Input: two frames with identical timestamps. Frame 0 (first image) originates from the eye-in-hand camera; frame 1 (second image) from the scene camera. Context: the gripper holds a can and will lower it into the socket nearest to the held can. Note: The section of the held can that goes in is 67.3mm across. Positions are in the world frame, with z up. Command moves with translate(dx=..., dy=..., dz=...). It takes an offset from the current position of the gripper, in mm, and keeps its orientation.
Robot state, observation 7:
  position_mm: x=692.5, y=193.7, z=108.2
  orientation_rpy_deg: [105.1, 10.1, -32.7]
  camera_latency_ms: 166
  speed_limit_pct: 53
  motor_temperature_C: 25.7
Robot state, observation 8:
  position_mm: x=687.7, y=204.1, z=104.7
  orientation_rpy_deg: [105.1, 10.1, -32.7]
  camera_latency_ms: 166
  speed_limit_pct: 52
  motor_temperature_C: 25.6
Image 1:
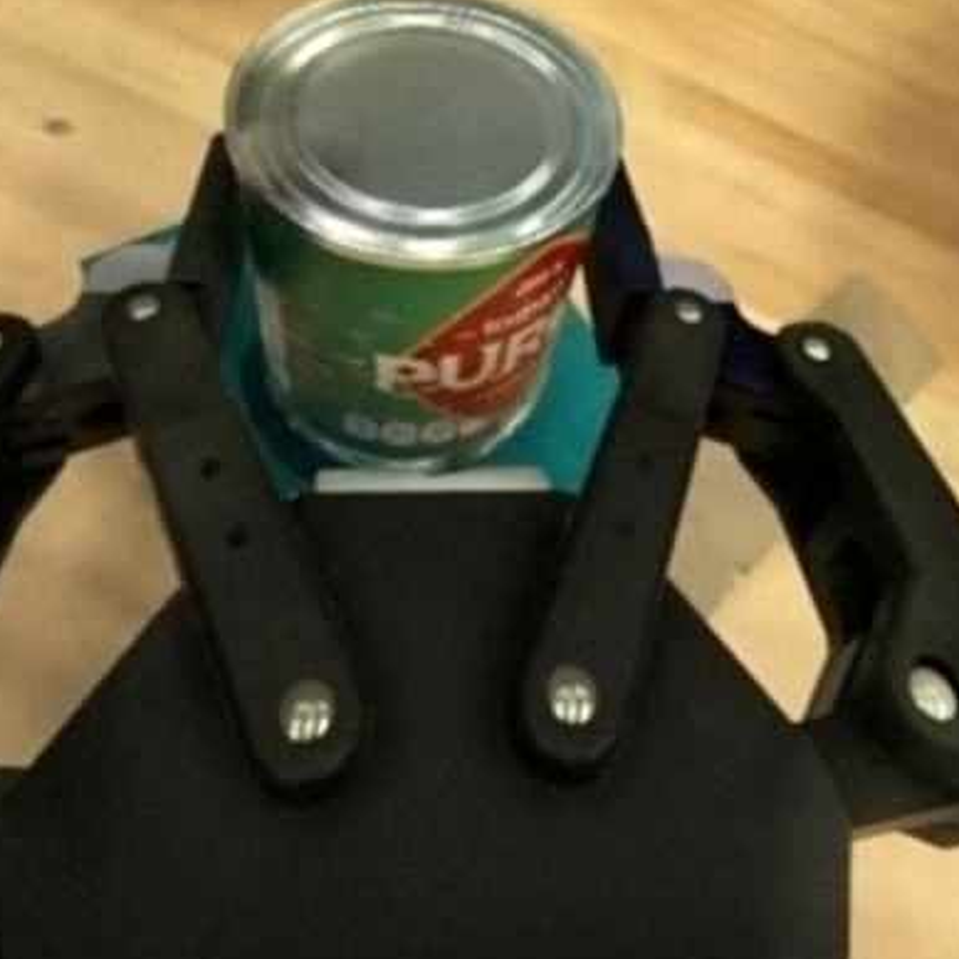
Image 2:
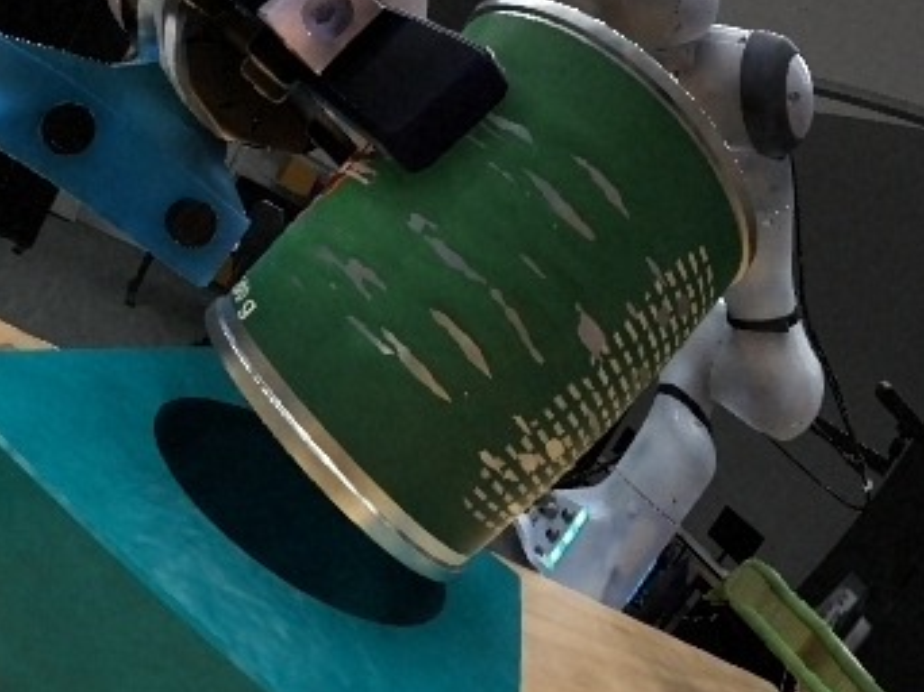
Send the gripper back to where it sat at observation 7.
translate(dx=4.8, dy=-10.4, dz=3.5)
